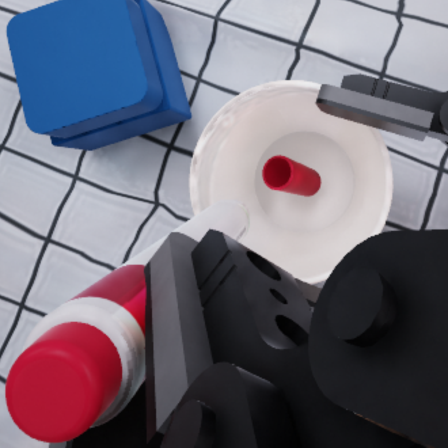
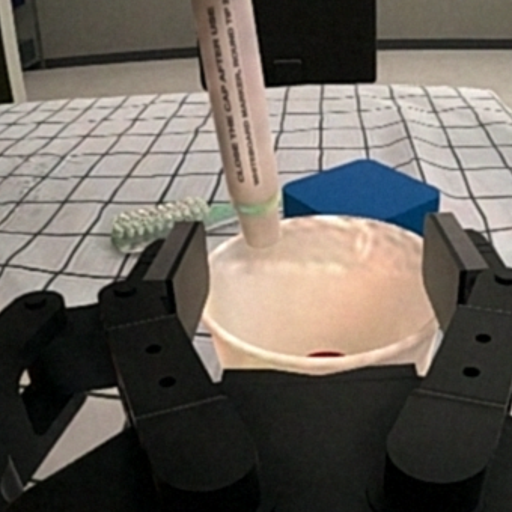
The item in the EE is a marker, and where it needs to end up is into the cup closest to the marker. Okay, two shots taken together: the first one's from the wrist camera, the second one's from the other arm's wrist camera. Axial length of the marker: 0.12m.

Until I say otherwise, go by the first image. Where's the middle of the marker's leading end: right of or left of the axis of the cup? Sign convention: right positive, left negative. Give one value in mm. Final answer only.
-19.1

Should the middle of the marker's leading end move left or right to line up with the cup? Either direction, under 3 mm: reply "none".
Right

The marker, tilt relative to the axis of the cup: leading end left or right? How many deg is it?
Left, 2°

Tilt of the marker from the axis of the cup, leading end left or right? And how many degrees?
Left, 2°

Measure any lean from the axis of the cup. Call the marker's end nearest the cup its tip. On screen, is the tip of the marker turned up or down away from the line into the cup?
up

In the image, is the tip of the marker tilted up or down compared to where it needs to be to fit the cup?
up

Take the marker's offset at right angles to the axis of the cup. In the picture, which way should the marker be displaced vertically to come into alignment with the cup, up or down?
Up

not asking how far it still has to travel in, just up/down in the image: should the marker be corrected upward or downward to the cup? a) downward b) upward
b

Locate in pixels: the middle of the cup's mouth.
(288, 180)

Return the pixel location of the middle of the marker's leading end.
(234, 215)

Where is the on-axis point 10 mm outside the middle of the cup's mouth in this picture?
(285, 180)

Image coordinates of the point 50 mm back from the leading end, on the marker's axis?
(200, 247)

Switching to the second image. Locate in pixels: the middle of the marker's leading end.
(262, 238)

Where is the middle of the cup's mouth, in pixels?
(323, 275)

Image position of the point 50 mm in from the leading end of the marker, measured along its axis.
(235, 82)

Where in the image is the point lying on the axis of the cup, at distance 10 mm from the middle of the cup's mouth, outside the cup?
(322, 246)

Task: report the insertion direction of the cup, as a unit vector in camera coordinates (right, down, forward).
[0.04, 0.92, 0.39]

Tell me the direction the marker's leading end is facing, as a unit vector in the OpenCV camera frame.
[0.13, 0.89, 0.44]

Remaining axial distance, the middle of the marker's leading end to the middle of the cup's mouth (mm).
4.7 mm

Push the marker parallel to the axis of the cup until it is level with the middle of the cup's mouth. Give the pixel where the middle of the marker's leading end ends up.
(264, 251)

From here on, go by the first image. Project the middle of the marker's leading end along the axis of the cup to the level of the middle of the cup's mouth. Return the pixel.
(236, 214)
